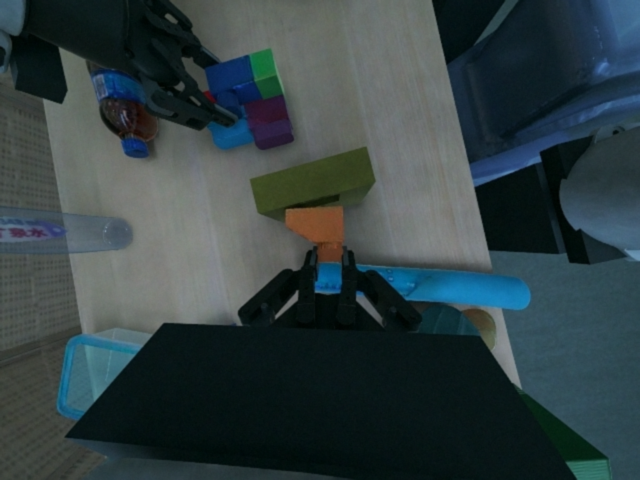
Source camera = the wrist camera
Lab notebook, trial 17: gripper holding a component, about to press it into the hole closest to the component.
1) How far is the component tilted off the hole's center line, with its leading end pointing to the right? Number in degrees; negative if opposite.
12
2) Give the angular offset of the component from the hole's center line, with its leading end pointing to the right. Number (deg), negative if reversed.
12
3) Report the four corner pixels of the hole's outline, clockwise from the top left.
(283, 208), (340, 193), (339, 200), (290, 213)
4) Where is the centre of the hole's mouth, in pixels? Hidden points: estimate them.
(313, 204)
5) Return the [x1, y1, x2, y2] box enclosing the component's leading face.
[285, 205, 342, 216]
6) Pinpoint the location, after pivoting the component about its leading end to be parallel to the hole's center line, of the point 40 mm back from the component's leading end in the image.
(323, 245)
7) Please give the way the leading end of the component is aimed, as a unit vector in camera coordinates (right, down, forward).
[-0.03, -0.99, 0.15]
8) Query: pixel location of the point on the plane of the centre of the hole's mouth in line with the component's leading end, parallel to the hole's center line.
(312, 202)
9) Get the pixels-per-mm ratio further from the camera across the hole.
0.2
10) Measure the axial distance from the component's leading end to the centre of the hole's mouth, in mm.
10.8 mm
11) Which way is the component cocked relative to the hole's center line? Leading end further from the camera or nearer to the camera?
Further
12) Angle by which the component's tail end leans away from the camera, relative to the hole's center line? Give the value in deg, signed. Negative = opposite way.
-7
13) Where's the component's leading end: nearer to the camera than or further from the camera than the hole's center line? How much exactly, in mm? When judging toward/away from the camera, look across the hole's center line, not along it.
Hard to tell from this view: probably between 24.0 mm nearer and 1.0 mm nearer. A closer look or another angle would help.
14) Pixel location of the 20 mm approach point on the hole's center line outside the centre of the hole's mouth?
(317, 220)
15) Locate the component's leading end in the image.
(315, 211)
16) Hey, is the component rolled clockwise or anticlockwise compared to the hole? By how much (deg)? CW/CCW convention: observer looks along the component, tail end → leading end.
0°
